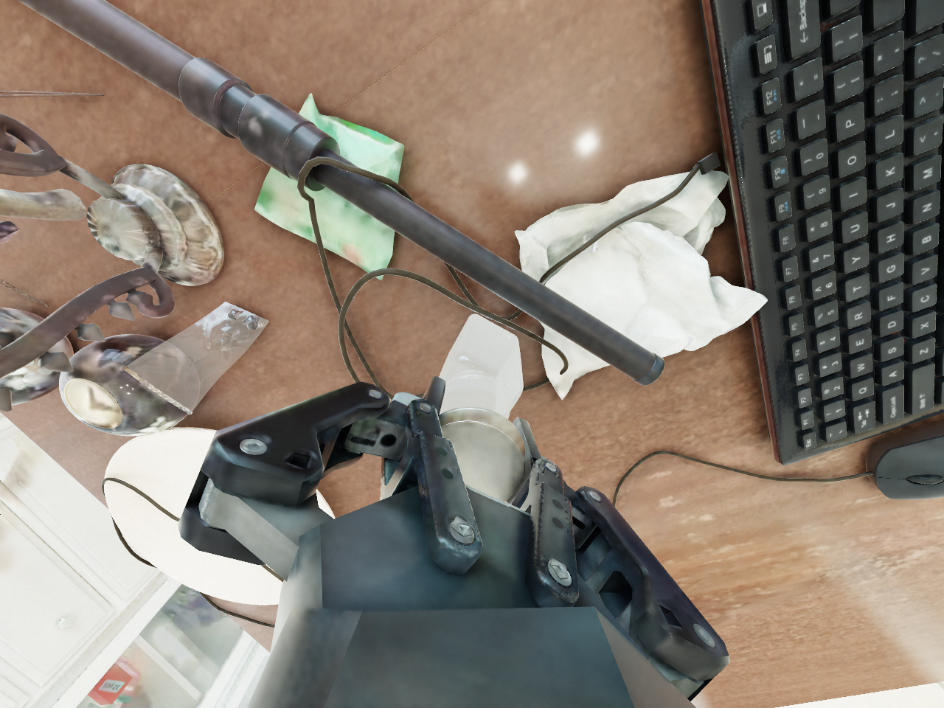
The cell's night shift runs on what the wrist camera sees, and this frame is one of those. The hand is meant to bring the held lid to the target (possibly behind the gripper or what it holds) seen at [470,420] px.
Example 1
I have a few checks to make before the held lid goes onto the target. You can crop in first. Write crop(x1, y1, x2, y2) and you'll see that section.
crop(400, 360, 590, 550)
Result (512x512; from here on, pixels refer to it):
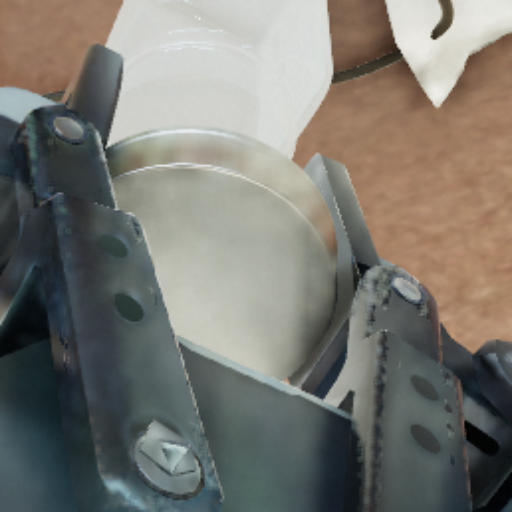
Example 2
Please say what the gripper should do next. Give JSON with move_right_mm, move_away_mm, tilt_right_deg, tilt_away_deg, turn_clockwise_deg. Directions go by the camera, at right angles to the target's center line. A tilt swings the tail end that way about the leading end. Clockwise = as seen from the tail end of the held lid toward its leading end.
{"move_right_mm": -2.2, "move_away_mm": -0.1, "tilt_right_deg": -1, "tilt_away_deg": 2, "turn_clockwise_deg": 0}
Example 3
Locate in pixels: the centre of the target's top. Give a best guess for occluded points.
(190, 163)
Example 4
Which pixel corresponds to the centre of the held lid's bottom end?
(192, 248)
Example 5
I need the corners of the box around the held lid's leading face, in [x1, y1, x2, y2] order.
[51, 123, 336, 361]
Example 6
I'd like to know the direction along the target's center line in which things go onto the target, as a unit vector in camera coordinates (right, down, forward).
[0.07, -0.37, 0.92]
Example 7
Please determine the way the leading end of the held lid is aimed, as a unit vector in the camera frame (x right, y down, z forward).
[0.05, -0.35, 0.94]
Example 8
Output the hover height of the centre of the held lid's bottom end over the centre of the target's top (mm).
23.7 mm
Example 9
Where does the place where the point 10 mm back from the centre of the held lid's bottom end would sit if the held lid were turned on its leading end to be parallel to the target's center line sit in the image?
(187, 292)
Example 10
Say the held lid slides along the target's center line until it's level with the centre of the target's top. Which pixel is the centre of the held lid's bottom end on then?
(201, 165)
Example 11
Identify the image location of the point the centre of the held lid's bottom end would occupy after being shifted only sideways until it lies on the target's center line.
(178, 246)
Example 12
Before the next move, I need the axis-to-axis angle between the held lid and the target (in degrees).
2°
